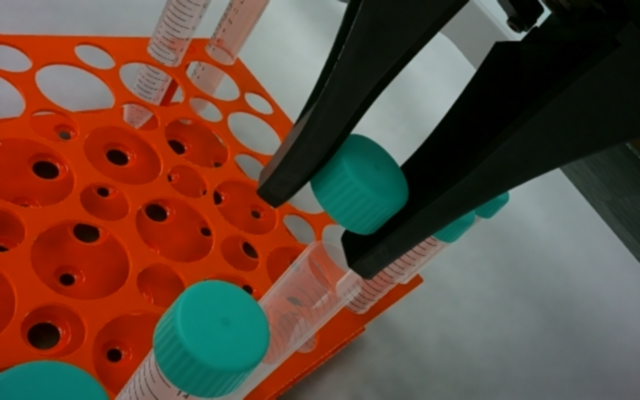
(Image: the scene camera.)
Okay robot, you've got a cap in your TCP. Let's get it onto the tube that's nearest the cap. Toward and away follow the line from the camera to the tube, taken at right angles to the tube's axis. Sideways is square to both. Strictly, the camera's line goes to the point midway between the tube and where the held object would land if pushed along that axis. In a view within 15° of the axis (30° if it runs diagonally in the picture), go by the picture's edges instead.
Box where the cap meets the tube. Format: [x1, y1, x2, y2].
[210, 150, 420, 360]
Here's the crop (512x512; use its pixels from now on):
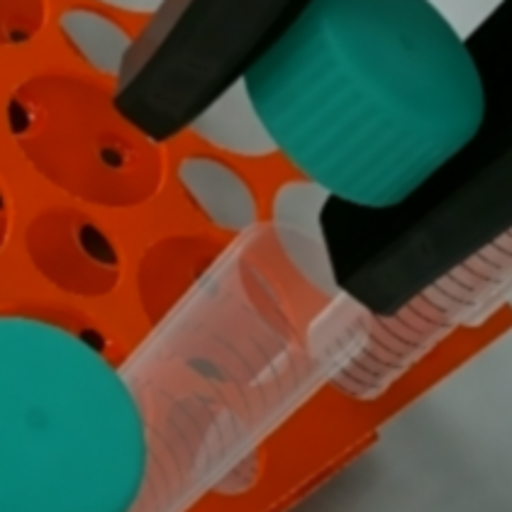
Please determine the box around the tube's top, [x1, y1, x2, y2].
[231, 221, 371, 359]
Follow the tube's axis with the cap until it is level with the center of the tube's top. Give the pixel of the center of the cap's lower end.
(231, 222)
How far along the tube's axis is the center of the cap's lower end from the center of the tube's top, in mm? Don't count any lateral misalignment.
18.0 mm
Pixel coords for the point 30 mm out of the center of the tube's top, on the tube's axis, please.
(488, 100)
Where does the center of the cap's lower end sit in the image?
(331, 111)
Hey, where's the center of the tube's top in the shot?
(302, 288)
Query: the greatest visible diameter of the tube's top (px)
167
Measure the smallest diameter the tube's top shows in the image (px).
104
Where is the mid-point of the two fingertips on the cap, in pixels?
(245, 192)
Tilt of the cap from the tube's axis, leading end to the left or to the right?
left
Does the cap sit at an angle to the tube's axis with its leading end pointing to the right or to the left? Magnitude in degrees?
6° left
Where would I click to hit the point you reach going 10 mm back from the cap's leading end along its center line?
(402, 48)
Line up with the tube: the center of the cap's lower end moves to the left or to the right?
right
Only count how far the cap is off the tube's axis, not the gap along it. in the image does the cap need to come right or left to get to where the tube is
right
